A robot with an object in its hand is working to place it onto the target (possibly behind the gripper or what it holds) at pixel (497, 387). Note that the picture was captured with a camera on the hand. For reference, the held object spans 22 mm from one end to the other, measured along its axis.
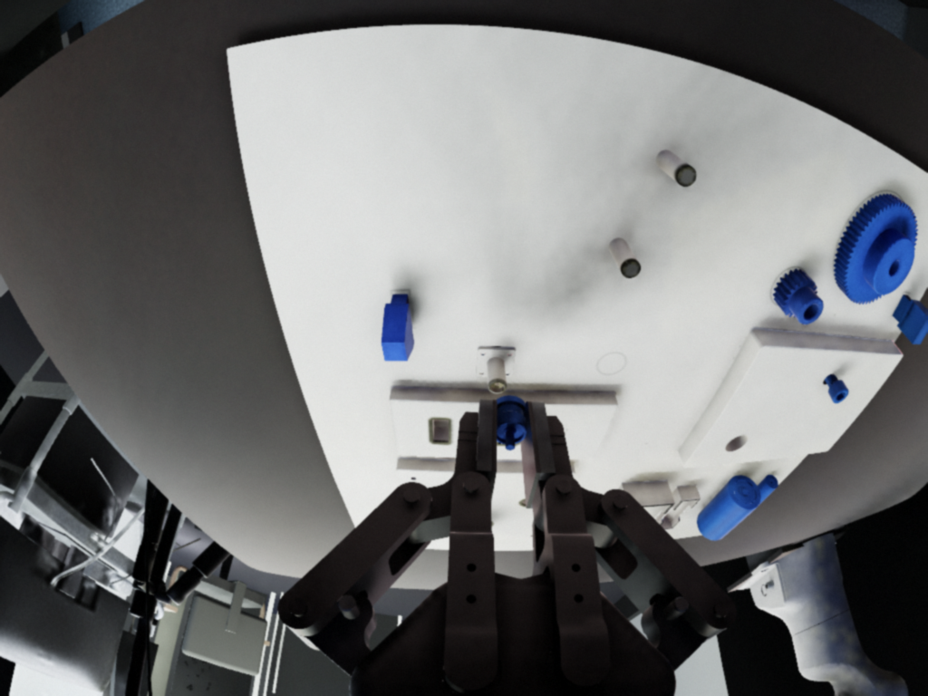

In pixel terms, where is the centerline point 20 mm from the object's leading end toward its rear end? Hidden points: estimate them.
(510, 443)

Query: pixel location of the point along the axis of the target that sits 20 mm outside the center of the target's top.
(499, 423)

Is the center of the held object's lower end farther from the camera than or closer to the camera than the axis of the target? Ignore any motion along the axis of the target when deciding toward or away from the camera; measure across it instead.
closer

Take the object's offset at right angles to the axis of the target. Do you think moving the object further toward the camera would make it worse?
Yes

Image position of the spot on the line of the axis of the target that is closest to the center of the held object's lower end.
(499, 412)

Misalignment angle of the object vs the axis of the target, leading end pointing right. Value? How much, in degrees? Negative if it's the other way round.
1.6

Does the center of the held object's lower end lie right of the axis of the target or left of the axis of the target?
right

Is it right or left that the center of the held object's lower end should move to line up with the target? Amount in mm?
left, 4.3 mm

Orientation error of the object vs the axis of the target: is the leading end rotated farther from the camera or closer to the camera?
farther

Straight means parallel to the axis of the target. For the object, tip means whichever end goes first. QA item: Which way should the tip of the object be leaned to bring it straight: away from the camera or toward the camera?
The tip should be leaned 5.8° toward the camera.

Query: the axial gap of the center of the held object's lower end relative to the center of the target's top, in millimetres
14.0 mm

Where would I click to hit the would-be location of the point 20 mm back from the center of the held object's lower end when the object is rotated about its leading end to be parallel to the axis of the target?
(512, 446)

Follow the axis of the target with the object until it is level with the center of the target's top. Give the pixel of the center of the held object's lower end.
(507, 382)

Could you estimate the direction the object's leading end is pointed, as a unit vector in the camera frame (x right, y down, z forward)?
[0.05, -0.59, 0.81]

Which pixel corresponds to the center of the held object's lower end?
(509, 406)

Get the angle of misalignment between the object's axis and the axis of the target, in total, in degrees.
6.0°
